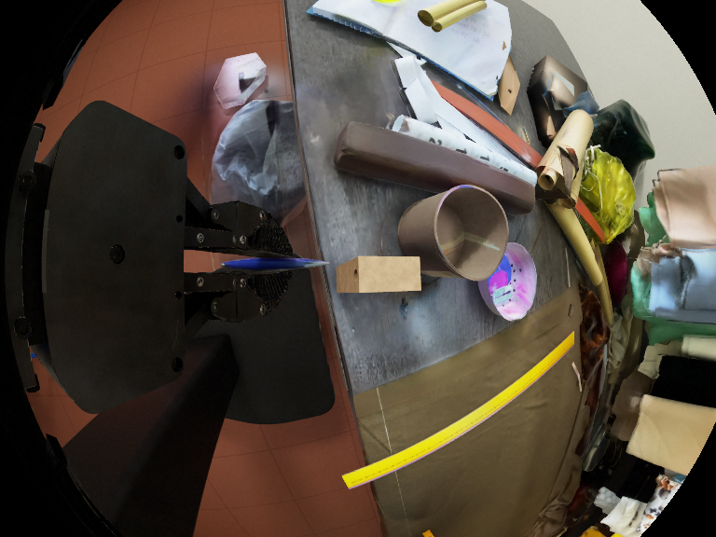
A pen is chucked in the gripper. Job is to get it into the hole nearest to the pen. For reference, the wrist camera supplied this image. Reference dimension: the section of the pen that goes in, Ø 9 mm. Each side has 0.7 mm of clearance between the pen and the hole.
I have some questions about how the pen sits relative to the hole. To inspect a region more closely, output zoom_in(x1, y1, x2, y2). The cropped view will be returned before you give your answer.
zoom_in(280, 210, 380, 310)
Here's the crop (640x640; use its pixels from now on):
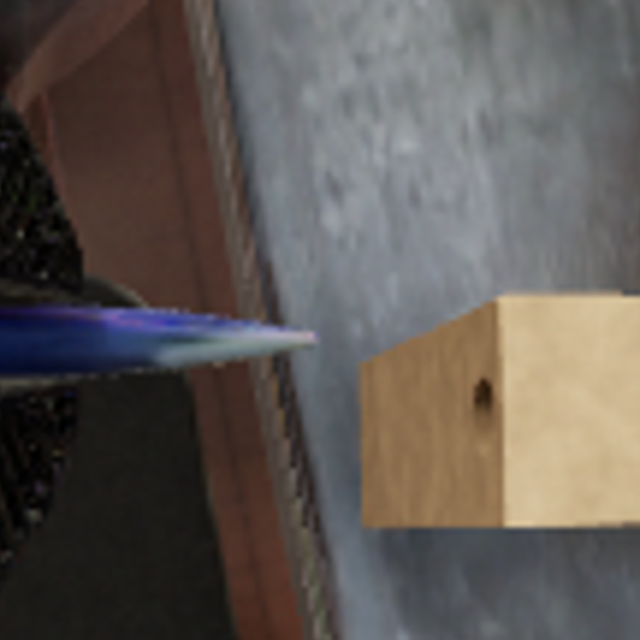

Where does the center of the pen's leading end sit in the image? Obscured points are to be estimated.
(318, 339)

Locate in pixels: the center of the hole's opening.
(483, 417)

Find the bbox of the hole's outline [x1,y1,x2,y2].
[473, 376, 495, 459]

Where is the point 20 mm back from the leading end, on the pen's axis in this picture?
(153, 340)

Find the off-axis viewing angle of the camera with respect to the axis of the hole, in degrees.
74

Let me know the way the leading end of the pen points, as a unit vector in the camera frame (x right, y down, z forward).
[0.98, -0.01, 0.19]

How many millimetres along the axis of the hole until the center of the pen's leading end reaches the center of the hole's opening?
21.3 mm

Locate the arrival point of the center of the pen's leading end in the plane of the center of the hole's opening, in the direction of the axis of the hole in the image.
(487, 339)

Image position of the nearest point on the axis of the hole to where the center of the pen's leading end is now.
(316, 419)

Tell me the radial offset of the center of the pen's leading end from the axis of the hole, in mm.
10.0

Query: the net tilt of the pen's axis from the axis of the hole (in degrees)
5
